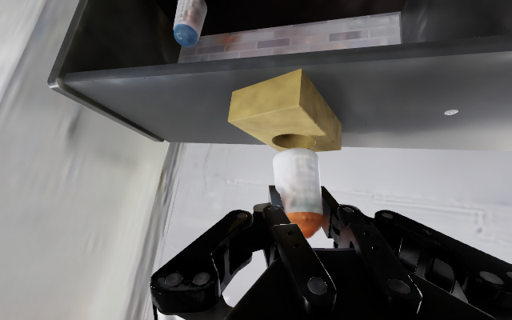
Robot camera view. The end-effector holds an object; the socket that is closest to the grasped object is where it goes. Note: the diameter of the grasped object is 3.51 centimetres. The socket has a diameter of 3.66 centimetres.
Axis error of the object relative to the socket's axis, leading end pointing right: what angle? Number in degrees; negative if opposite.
-8
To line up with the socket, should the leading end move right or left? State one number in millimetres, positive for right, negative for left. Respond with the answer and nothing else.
-2.2
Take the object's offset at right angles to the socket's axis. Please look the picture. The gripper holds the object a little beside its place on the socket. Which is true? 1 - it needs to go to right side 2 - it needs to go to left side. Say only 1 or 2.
2
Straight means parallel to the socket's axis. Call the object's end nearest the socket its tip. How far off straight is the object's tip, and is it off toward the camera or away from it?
12°, away from the camera
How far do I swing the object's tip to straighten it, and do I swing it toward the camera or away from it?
12°, toward the camera
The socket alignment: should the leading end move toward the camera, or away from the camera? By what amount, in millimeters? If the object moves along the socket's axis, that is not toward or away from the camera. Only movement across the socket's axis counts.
Can't tell exactly from this view: probably between 4.0 mm away and 14.0 mm away. A closer look or another angle would help.
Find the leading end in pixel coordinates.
x=294, y=157
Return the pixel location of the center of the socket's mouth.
x=293, y=142
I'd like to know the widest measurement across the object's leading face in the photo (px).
44 px
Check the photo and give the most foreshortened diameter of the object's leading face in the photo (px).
20 px
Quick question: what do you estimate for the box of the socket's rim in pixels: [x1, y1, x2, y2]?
[271, 133, 315, 149]
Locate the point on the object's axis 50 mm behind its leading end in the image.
x=300, y=222
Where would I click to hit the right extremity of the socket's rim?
x=315, y=143
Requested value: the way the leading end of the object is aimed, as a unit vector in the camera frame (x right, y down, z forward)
[0.00, -0.89, 0.46]
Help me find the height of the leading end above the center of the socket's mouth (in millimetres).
15.4 mm
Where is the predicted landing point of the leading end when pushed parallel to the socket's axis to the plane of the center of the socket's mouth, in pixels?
x=296, y=139
